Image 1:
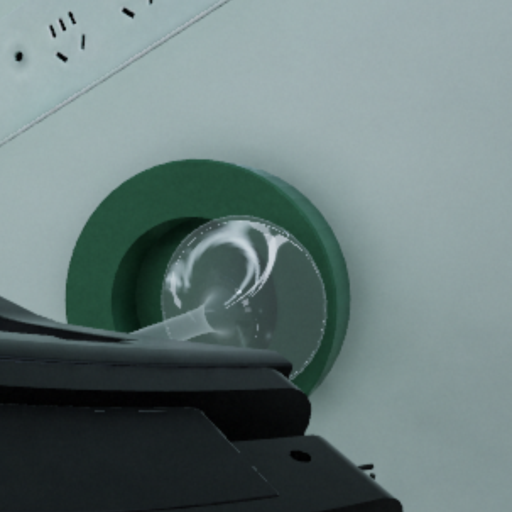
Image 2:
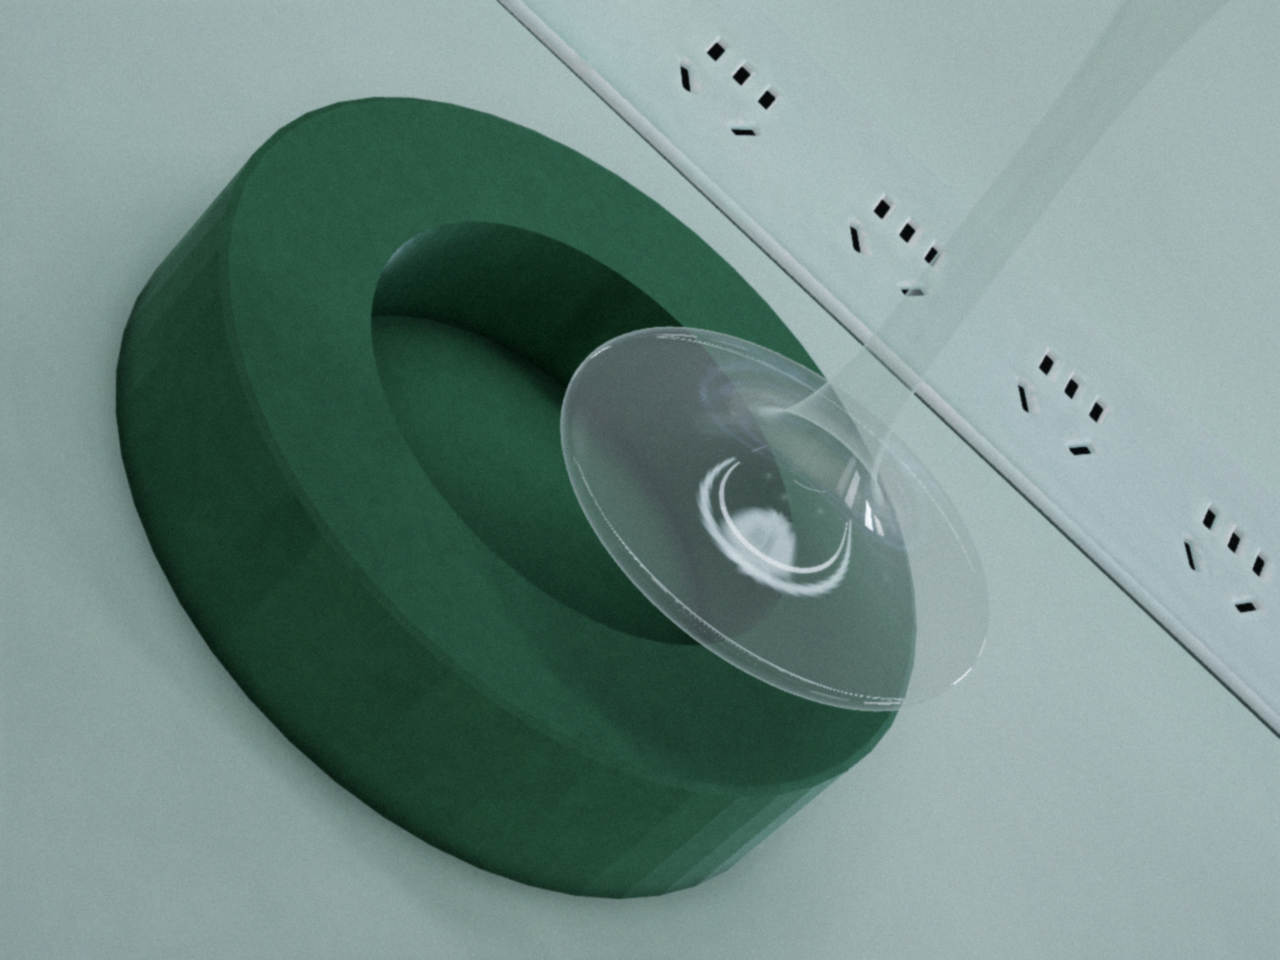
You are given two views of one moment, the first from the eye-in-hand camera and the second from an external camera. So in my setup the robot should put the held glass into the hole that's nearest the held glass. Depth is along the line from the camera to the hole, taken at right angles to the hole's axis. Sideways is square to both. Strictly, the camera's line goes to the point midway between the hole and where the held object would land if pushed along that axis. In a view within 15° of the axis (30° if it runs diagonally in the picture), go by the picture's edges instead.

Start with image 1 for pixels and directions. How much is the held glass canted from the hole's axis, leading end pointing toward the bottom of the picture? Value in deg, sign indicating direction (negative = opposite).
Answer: -1

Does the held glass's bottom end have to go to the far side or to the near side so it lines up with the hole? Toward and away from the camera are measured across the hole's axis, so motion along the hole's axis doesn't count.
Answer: far side

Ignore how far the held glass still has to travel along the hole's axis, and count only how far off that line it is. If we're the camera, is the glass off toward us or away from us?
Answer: toward us

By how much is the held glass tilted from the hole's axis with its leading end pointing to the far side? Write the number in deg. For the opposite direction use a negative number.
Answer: -8

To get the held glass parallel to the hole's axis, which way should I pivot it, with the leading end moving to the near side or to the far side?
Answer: far side

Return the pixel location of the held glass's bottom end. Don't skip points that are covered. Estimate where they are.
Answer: [242, 305]

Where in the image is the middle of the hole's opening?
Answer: [190, 306]

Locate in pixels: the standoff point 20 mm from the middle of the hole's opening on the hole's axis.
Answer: [169, 312]

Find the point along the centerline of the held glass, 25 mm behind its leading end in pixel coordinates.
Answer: [209, 317]

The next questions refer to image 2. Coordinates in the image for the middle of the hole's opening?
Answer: [589, 427]

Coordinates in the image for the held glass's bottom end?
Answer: [773, 520]

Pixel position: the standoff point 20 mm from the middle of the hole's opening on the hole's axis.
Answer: [674, 342]

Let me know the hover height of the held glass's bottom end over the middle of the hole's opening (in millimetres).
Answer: 16

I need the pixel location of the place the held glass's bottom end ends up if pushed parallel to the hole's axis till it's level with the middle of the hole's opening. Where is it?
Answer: [704, 584]

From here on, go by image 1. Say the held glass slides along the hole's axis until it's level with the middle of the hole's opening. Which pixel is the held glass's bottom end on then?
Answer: [255, 300]

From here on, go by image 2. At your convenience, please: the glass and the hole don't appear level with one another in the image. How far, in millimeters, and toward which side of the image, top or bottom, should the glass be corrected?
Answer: Toward the top, 27 mm
